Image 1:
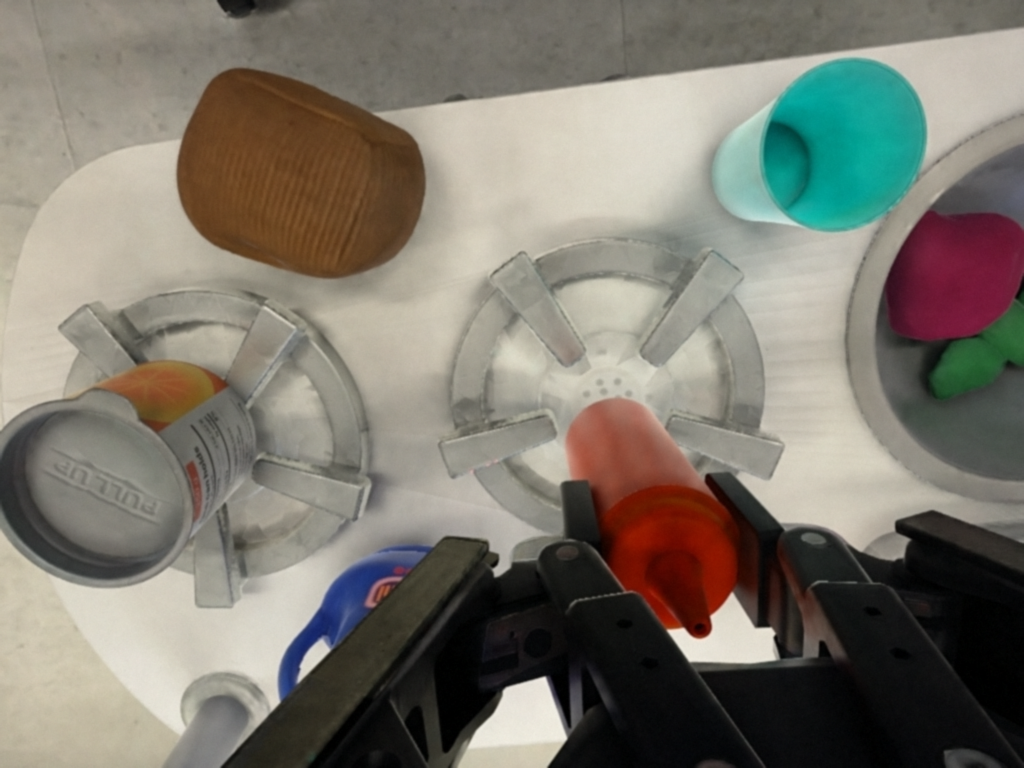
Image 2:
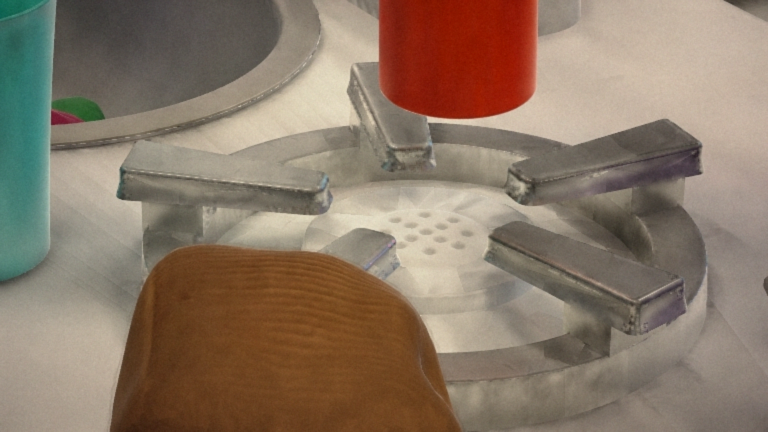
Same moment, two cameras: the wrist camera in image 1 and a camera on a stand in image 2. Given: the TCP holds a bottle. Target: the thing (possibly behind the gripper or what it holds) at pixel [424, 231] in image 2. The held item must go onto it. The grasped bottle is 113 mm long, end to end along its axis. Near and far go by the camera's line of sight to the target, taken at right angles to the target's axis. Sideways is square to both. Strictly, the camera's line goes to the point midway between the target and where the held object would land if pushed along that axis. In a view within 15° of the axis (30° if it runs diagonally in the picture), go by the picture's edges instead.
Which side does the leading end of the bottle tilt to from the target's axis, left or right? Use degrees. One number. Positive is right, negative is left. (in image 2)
1

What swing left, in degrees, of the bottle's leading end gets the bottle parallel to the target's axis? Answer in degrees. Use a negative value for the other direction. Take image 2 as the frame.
1

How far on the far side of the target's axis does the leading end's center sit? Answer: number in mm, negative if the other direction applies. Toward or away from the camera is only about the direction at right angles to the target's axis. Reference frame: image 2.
1.4

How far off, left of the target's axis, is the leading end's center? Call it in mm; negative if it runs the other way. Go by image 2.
-6.7

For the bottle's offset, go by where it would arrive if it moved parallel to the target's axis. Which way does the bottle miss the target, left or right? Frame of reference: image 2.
right

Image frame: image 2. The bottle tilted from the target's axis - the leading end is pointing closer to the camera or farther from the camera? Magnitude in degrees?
1° farther
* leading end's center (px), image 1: [614, 444]
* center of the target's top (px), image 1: [607, 401]
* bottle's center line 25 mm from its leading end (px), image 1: [624, 468]
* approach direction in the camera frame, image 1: [0.02, -0.23, 0.97]
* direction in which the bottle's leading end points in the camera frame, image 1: [0.02, -0.21, 0.98]
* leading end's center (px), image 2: [457, 88]
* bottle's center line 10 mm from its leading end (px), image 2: [458, 47]
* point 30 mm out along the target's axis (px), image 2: [427, 113]
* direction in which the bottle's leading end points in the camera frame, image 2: [0.00, 0.89, 0.46]
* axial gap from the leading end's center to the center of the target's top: 35.8 mm
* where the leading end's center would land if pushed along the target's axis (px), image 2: [453, 229]
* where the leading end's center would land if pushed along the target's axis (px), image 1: [602, 416]
